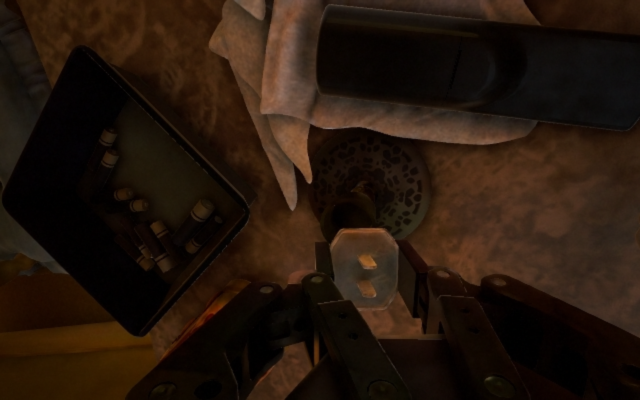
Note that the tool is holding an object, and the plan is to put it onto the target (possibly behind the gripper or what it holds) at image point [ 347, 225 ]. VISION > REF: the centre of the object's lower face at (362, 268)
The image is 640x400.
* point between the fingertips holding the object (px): (359, 258)
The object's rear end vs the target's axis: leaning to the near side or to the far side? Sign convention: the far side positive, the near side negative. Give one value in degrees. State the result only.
-14
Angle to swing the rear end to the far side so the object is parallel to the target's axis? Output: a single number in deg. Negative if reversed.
14
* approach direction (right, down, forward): [0.24, -0.25, 0.94]
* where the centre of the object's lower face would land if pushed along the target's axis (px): (366, 255)
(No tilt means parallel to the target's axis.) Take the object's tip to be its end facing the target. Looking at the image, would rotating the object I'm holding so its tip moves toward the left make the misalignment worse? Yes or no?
Yes
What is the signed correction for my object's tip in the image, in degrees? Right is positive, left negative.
13°
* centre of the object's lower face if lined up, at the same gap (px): (342, 236)
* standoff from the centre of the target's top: 15.8 mm
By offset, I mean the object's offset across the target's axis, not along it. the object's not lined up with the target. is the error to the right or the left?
to the right
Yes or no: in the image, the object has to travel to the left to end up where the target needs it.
Yes
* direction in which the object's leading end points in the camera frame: [-0.05, -0.11, 0.99]
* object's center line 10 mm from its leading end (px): (366, 275)
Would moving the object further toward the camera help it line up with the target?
Yes
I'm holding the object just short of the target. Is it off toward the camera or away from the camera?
It's off away from the camera.
